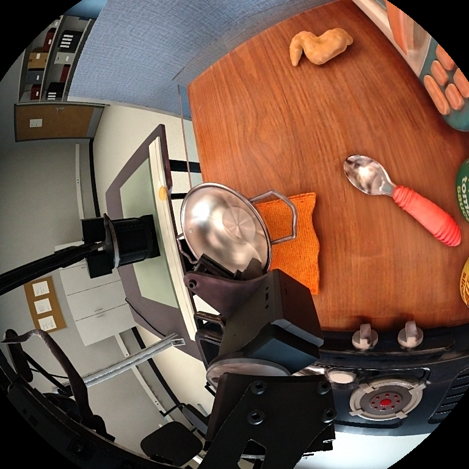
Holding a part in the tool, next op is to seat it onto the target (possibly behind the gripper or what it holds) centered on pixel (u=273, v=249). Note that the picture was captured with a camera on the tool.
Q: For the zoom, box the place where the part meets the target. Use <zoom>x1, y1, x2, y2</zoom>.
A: <zoom>160, 100, 410, 350</zoom>
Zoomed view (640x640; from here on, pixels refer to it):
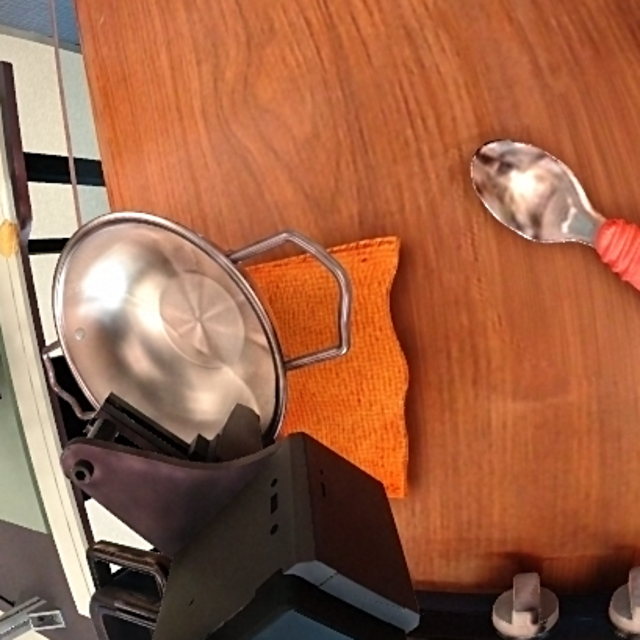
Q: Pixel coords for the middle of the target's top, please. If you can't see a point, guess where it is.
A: (290, 382)
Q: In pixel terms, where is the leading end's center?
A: (201, 320)
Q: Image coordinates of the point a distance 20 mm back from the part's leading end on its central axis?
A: (169, 343)
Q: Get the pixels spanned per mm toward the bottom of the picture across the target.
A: 2.4
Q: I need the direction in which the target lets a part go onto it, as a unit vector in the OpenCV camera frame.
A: [0.62, -0.16, 0.77]
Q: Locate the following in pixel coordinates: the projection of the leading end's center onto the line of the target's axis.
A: (249, 402)
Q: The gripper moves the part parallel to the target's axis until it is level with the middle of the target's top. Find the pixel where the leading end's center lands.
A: (247, 311)
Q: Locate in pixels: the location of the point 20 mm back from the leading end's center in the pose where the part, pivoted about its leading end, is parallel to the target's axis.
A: (166, 328)
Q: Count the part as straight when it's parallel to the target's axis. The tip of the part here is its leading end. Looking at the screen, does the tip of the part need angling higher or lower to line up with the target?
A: Lower
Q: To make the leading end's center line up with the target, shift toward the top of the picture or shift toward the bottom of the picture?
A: down
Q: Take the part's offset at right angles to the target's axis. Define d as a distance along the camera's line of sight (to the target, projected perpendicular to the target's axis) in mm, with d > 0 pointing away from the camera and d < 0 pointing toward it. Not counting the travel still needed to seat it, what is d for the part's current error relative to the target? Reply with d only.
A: 9.5
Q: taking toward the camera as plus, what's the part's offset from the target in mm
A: -9.5 mm
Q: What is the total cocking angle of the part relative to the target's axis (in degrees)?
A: 16
